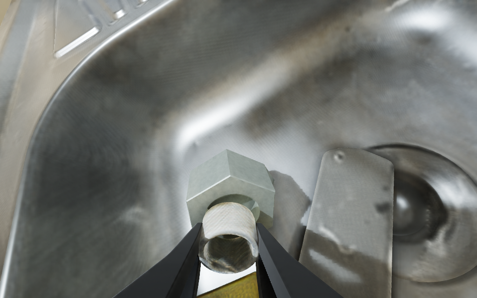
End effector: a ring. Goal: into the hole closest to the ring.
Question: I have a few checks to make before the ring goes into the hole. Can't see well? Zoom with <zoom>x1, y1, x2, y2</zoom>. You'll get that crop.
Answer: <zoom>160, 160, 280, 280</zoom>
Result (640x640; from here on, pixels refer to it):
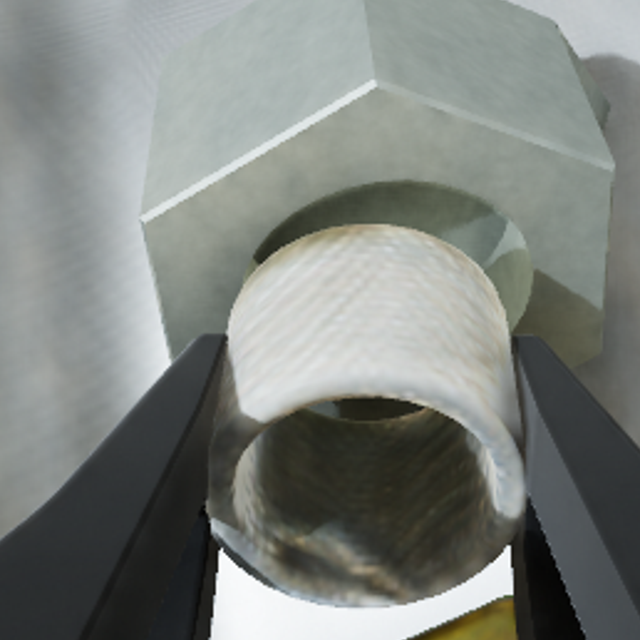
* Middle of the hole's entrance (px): (389, 293)
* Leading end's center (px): (368, 334)
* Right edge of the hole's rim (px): (533, 273)
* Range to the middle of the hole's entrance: 12.5 cm
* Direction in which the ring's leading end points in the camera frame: [-0.03, -0.39, 0.92]
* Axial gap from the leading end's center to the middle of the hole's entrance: 5.0 mm
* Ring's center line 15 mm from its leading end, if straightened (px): (381, 462)
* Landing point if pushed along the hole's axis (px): (364, 298)
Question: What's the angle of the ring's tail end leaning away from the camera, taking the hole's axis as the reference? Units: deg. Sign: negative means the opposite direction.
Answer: -6.2
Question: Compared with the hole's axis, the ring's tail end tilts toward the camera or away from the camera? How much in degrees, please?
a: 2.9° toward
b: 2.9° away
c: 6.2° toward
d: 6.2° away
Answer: c
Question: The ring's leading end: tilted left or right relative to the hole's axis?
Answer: Right
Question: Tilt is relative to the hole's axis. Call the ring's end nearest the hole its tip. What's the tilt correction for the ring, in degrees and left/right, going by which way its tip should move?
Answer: 4.8° left
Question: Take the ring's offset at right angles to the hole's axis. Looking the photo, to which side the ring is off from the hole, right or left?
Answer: Left
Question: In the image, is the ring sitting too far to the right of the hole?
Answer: No
